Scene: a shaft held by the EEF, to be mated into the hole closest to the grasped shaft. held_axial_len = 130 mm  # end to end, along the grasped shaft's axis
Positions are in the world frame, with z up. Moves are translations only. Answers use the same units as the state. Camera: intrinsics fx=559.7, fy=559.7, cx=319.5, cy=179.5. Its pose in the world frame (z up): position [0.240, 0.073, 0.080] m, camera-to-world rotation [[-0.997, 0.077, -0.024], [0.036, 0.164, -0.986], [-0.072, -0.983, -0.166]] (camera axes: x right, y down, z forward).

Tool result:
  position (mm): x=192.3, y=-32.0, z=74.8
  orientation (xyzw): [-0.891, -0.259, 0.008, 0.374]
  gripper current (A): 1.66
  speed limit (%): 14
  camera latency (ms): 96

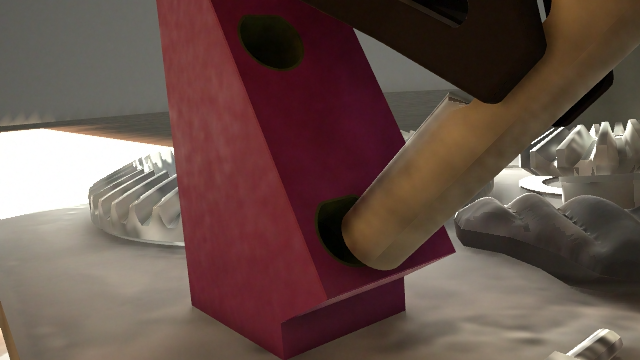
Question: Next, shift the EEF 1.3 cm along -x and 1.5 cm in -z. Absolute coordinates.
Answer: x=179.3, y=-32.0, z=59.8
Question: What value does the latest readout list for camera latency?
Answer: 96 ms
